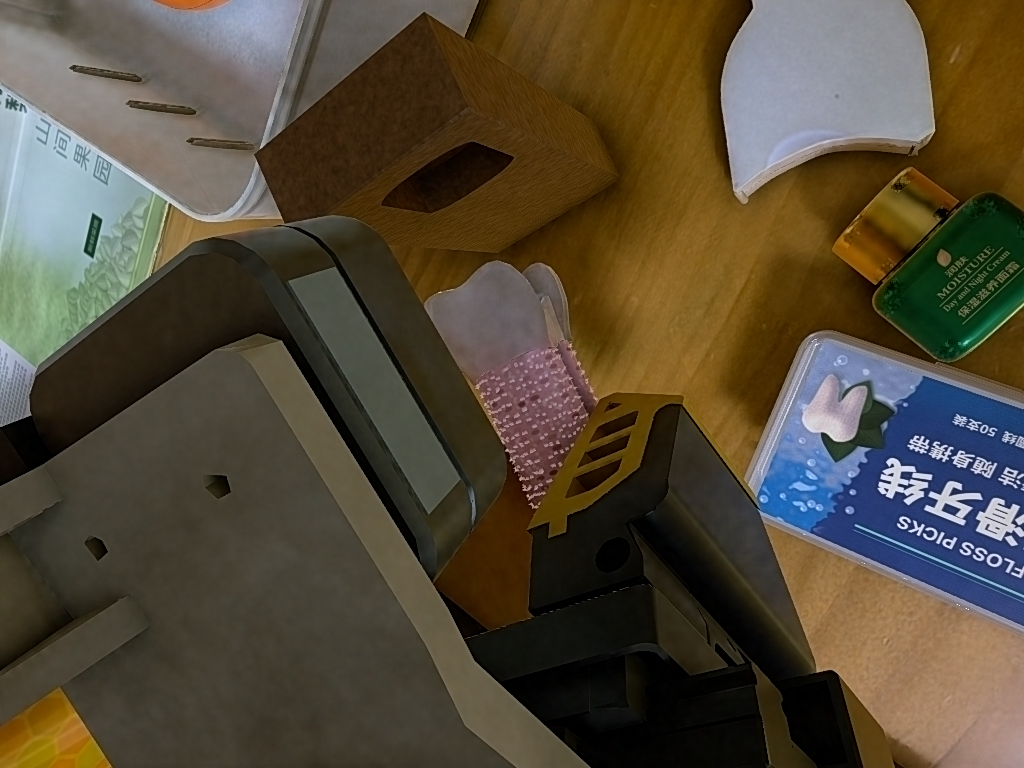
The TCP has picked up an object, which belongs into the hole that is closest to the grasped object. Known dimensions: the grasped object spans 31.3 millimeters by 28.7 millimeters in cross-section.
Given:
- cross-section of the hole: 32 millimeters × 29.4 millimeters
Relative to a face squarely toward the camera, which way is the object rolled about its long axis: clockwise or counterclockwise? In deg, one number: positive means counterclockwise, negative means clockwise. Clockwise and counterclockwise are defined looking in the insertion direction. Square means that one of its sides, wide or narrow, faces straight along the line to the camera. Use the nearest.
23

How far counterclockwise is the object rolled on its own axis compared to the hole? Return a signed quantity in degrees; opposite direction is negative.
-1
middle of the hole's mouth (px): [449, 180]
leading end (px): [484, 279]
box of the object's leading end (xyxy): [417, 255, 544, 301]
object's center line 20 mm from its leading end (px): [517, 350]
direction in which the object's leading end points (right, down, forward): [-0.42, -0.91, 0.05]
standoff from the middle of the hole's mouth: 27.4 mm
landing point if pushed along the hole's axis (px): [439, 182]
